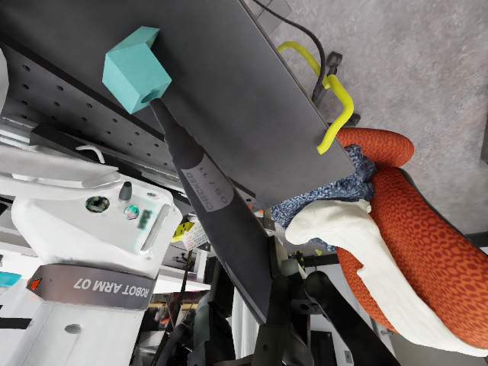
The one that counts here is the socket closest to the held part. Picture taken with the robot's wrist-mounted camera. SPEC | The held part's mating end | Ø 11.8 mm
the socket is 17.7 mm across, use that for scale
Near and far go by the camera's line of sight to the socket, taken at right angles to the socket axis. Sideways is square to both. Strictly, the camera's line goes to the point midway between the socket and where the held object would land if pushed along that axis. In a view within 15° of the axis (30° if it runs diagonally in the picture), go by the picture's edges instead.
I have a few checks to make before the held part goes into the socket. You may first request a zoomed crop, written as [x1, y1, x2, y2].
[130, 50, 230, 150]
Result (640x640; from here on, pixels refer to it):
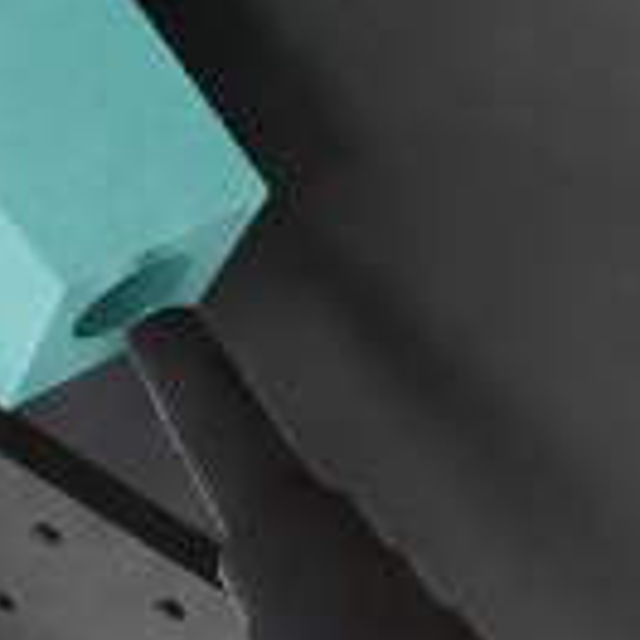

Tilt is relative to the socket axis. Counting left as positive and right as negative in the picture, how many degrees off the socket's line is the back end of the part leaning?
6.9°

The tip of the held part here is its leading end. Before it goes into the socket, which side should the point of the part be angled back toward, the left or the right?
It should be angled back toward the left.

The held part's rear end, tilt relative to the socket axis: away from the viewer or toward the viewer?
toward

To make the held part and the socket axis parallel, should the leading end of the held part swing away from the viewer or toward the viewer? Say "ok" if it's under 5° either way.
toward

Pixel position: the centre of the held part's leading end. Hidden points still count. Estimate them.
(165,331)

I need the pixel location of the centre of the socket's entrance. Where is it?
(133,296)

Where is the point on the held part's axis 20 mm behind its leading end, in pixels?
(251,472)

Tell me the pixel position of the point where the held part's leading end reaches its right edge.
(202,312)

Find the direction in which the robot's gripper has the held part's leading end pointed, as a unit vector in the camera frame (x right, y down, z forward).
[-0.51, -0.86, -0.06]

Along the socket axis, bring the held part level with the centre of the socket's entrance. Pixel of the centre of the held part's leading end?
(137,295)
